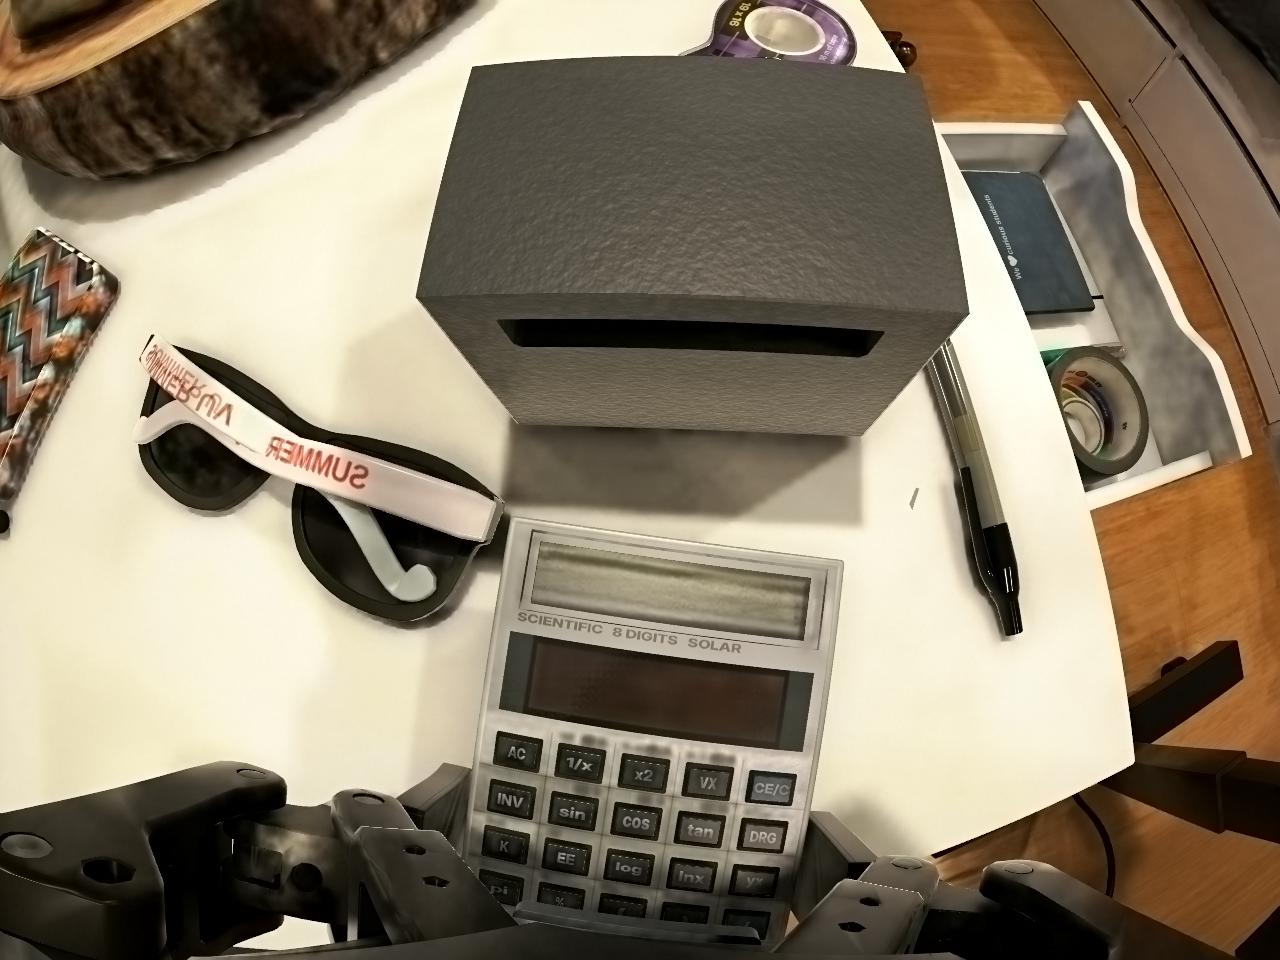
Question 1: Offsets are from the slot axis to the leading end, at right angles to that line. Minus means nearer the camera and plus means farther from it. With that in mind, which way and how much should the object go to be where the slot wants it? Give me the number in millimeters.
-23.6 mm

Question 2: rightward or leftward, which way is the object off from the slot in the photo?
leftward

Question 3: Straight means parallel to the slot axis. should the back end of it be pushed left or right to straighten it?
right
